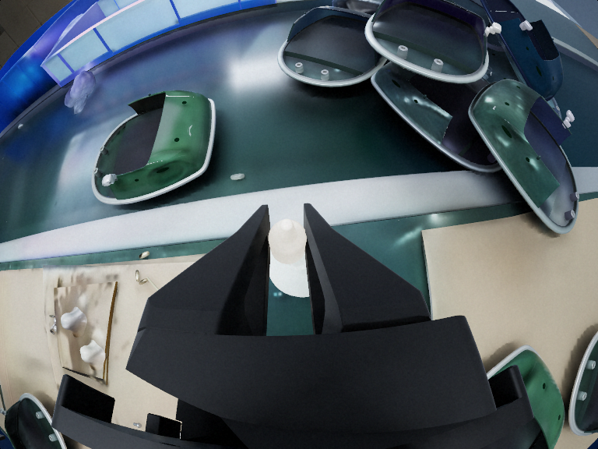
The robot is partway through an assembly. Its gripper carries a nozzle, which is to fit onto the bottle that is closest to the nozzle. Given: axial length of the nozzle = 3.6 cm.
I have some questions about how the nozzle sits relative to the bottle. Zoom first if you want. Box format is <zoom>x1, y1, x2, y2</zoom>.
<zoom>240, 190, 340, 290</zoom>
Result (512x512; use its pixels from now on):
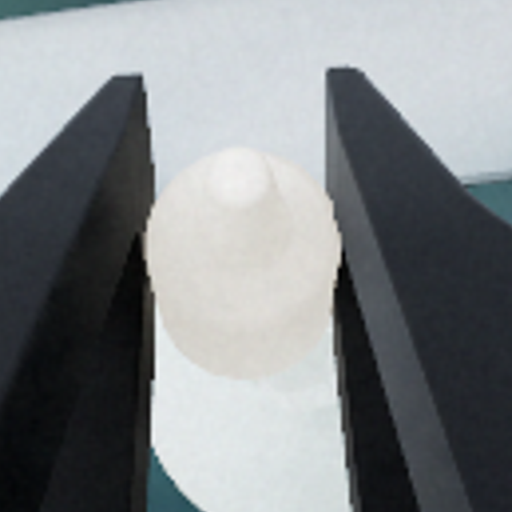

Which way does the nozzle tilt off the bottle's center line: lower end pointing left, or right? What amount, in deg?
Left, 5 degrees

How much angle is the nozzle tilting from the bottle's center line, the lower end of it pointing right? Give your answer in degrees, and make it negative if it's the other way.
-5

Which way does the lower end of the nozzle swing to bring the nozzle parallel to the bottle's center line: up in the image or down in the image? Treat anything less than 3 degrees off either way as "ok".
ok

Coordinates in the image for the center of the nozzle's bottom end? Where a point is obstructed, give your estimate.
(245, 292)

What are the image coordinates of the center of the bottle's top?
(291, 336)

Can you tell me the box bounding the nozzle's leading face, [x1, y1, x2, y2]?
[157, 206, 334, 380]

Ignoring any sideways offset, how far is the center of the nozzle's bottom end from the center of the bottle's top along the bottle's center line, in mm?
Can't tell exactly from nearly end-on: about 18 to 34 mm. A side view would help.

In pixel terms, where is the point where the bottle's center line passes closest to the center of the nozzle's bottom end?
(270, 292)

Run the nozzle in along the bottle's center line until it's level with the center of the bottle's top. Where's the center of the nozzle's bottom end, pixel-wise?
(270, 335)

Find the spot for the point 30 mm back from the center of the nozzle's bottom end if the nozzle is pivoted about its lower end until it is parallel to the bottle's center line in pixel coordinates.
(196, 203)
